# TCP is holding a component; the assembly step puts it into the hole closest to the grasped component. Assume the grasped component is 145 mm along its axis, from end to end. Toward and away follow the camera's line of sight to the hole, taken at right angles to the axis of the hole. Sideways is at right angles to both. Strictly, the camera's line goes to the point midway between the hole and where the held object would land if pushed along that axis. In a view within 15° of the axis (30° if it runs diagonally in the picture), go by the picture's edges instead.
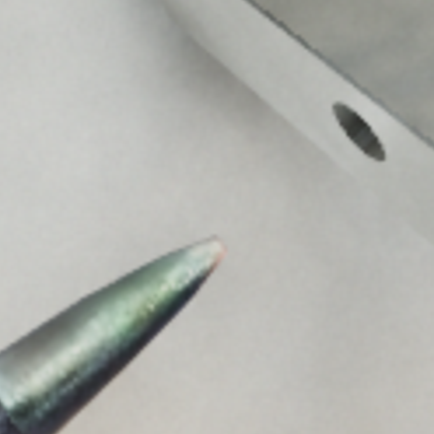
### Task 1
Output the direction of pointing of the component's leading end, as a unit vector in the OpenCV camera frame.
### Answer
[0.77, -0.48, 0.42]
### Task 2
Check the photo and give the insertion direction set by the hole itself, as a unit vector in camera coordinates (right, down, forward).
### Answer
[0.78, -0.55, 0.30]
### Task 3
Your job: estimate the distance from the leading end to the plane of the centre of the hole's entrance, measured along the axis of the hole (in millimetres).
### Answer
19.4 mm
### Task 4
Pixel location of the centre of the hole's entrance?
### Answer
(358, 132)
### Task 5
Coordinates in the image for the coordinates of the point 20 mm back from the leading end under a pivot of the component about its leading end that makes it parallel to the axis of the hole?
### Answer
(76, 363)
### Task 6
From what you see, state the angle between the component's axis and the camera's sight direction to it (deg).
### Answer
71°
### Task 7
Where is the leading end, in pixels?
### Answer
(220, 243)
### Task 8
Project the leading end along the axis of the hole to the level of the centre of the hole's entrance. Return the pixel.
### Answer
(349, 136)
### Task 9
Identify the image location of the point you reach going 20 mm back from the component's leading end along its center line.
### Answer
(76, 358)
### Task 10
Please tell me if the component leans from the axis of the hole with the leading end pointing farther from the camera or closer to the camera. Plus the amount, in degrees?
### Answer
Farther, 8°
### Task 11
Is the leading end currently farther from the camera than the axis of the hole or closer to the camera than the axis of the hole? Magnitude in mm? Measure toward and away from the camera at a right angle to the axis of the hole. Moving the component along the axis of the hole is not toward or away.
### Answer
Farther, 3.7 mm
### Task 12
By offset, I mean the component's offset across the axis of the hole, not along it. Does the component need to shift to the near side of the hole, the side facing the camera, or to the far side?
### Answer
near
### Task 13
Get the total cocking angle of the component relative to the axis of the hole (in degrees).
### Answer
8°
